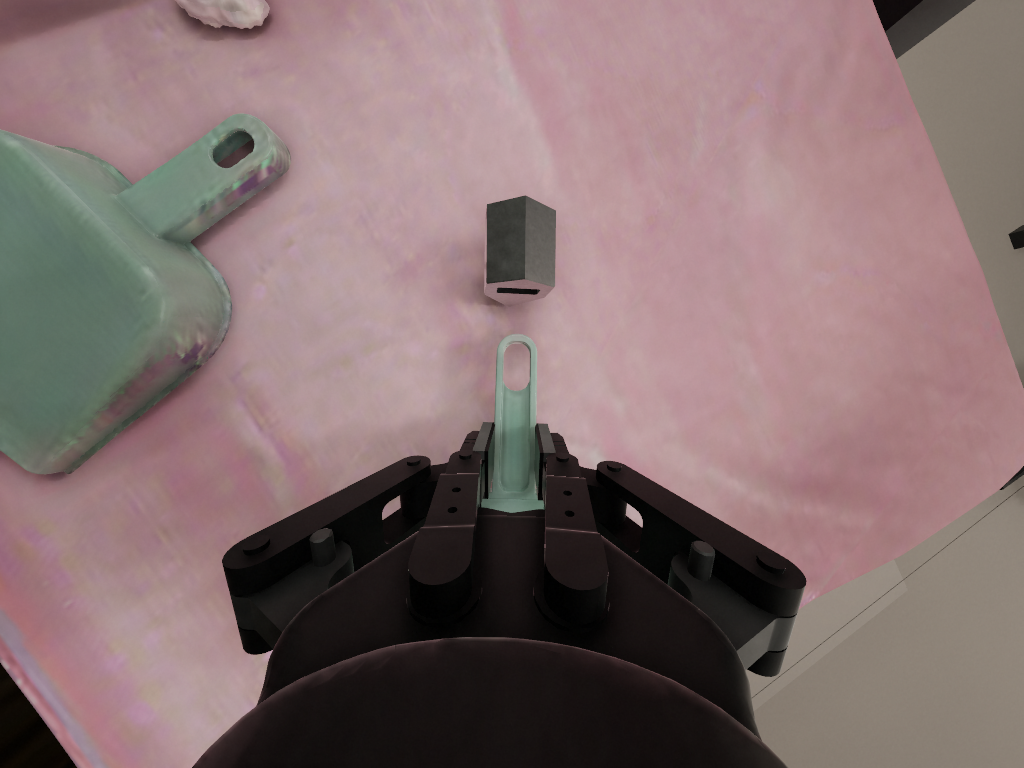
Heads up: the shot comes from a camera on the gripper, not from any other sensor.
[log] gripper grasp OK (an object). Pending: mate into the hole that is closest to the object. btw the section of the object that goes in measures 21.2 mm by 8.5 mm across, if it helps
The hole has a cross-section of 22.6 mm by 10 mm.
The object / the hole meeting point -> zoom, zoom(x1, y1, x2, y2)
zoom(390, 240, 650, 500)
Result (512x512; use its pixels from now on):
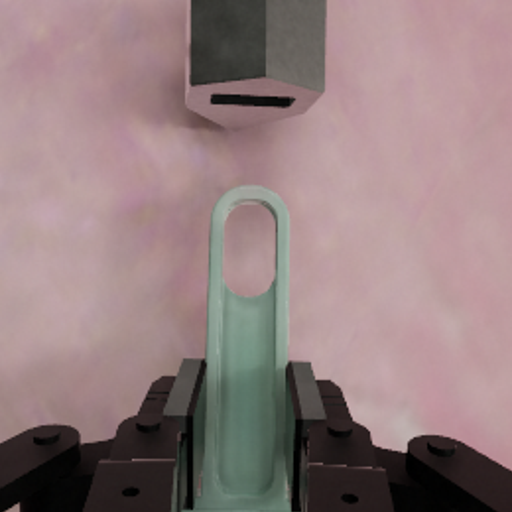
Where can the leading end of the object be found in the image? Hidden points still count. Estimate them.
[250, 186]
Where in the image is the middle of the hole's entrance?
[252, 100]
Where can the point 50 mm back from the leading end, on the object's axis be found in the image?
[246, 375]
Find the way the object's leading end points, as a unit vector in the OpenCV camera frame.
[0.02, -1.00, 0.02]
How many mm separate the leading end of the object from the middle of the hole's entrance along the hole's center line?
23.7 mm
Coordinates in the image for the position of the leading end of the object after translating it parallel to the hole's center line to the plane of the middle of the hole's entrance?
[251, 97]
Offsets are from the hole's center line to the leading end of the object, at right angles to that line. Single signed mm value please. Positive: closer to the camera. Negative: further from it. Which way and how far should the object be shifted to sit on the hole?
-3.4
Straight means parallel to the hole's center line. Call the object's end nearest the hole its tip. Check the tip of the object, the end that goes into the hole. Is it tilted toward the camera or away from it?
Away from it
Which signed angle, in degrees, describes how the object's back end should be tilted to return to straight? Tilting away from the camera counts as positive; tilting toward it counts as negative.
+2°
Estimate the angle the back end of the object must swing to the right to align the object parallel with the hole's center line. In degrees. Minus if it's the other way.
+1
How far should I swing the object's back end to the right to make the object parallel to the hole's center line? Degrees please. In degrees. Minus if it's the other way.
+1
